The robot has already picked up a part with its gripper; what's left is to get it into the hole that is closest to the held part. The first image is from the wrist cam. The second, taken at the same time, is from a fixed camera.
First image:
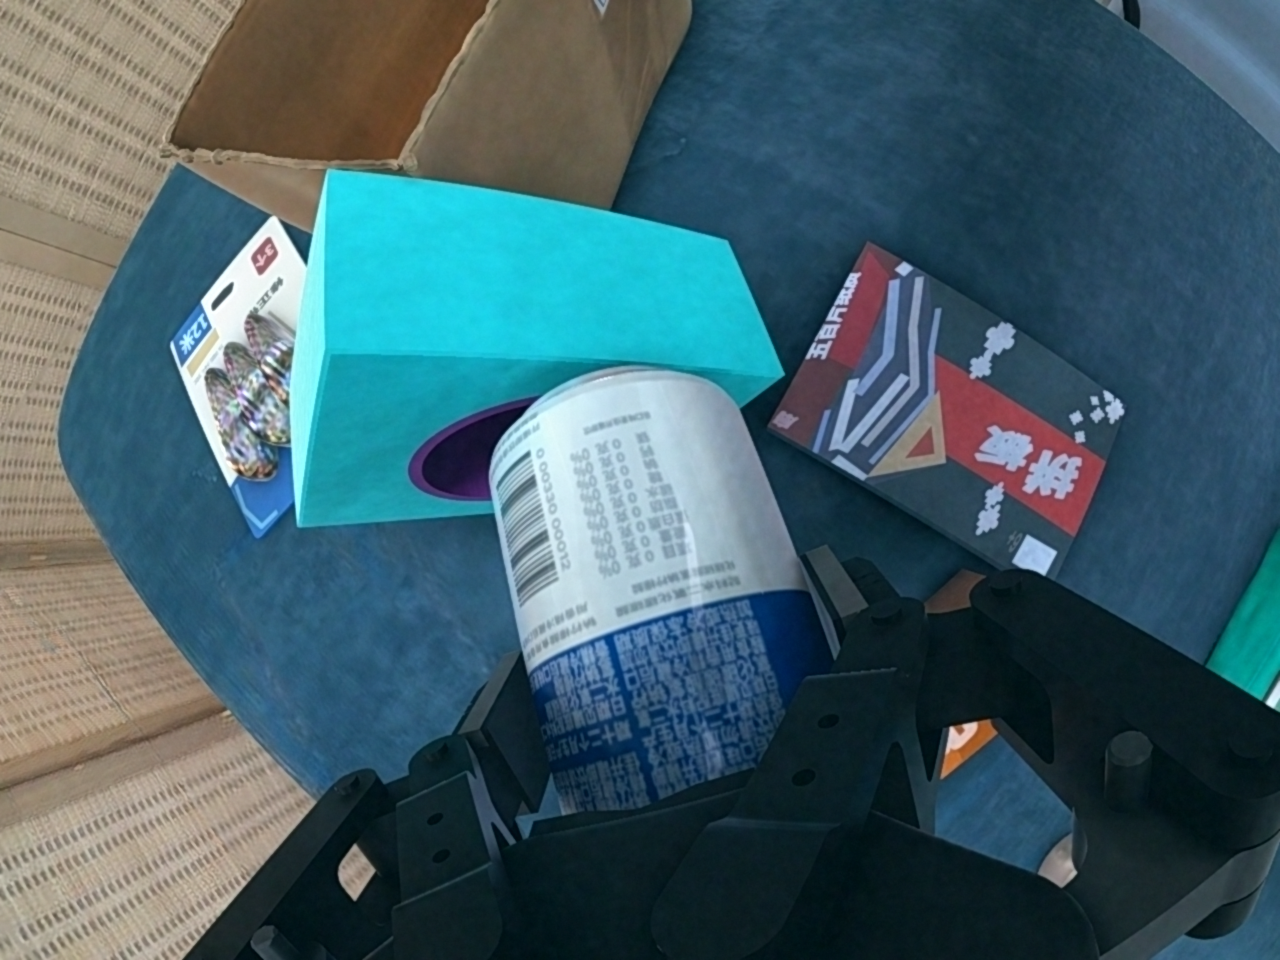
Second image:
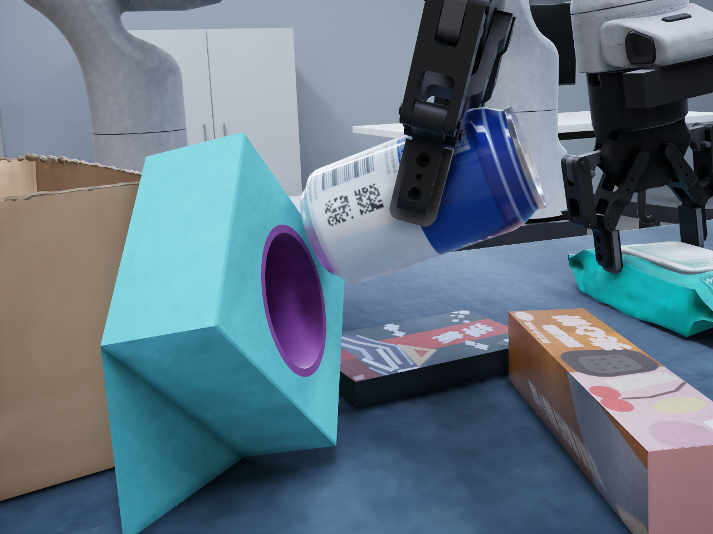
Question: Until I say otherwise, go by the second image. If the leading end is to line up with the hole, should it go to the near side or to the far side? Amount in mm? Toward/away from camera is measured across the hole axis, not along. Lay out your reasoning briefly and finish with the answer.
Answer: The second image: leading end at (321,232), hole at (296,300)
The first image: leading end at (608,424), hole at (532,455)
Let g be the gap along the axis, d the offset away from the second image's camera, and s the offset downward in the second image
s ≈ -31.9 mm
In the second image it looks 19.4 mm out along the axis: 0.92 g + 0.39 d + 0.02 s = 19.4
In the first image it looks 20.4 mm across the axis (right is positive): 0.99 d + 0.16 s = 20.4
Solving: g = 10.9 mm, d = 25.8 mm
So: 25.8 mm to the near side
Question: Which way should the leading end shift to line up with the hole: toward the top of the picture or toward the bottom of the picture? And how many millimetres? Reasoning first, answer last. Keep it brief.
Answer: Leading end at (321,232), hole at (296,300)
Gap along the axis ≈ 10.8 mm
Pushed straight in, it lands at (303,236)
Its miss has a component of 61.4 px toward the top of the picture
Scale that way ≈ 1.92 px/mm
Offset = 61.4 / 1.92 = 32.0 mm
So: 32.0 mm down
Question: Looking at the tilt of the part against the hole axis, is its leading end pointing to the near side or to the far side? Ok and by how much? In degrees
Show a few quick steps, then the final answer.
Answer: Leading end at (321,232)
50 mm back along its center line: (408,200)
If it were straight, that would be at (411,213)
The difference has a component of 0.3 px to the far side
At about 0.47 px/mm, that's 0.3 / 0.47 = 0.6 mm
Its tail end leans asin(0.6 / 50) = 1° that way, so its leading end points to the near side
So: 1° to the near side
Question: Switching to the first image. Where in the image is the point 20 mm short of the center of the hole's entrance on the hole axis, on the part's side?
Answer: (546,515)
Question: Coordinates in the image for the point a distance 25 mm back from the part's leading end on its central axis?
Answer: (633,512)
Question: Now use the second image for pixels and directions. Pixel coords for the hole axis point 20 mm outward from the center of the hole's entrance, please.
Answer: (332,293)
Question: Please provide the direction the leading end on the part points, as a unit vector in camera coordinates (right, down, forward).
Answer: [-0.90, 0.31, 0.30]
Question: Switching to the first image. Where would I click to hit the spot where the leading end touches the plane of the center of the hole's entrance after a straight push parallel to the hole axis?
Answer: (598,387)
